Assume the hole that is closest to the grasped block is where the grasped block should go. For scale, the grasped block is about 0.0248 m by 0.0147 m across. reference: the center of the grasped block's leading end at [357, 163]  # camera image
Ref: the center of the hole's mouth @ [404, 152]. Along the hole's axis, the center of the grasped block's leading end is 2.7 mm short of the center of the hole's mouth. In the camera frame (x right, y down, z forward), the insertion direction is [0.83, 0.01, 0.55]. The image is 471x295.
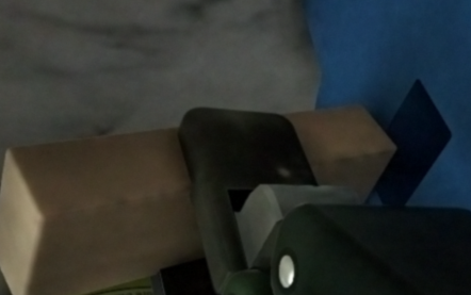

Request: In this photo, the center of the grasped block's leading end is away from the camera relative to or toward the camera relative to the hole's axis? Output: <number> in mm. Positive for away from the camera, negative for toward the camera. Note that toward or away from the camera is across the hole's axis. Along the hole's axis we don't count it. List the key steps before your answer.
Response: Leading end at [357, 163], hole at [404, 152]
Gap along the axis ≈ 2.7 mm
Pushed straight in, it lands at [367, 164]
Its miss has a component of 36.4 px away from the camera
Scale that way ≈ 2.53 px/mm
Offset = 36.4 / 2.53 = 14.4 mm
Answer: 14.4
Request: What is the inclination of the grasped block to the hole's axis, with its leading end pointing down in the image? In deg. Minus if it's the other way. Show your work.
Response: Leading end at [357, 163]
50 mm back along its center line: [159, 203]
If it were straight, that would be at [138, 156]
The difference has a component of 44.5 px down in the image
At about 5.32 px/mm, that's 44.5 / 5.32 = 8.4 mm
Its back end leans asin(8.4 / 50) = 10° that way, so its leading end points up in the image
Answer: -10
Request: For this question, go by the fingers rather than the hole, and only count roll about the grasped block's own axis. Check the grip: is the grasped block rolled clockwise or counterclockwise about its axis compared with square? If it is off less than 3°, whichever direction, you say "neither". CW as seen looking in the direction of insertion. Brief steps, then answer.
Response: Across its leading end, its midline runs from [340, 141] to [375, 186]
Square in the fingers, that would run from [340, 141] to [375, 187]
So it's rolled about 2° counterclockwise
Answer: neither
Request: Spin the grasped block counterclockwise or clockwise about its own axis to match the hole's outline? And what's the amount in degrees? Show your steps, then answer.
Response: Across its leading end, its midline runs from [340, 141] to [375, 186]
Matched to the hole, that would run from [340, 141] to [375, 187]
So it's rolled about 1° counterclockwise
Answer: clockwise, 1°
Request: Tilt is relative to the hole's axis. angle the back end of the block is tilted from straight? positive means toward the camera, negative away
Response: +11°
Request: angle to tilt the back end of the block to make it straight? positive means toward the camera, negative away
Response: -11°
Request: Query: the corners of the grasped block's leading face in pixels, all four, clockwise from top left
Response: [362, 102], [399, 147], [353, 222], [320, 178]
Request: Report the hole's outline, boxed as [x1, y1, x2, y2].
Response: [364, 76, 453, 223]
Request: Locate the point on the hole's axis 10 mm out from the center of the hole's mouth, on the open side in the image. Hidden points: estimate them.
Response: [365, 150]
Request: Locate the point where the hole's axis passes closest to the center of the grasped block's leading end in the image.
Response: [394, 151]
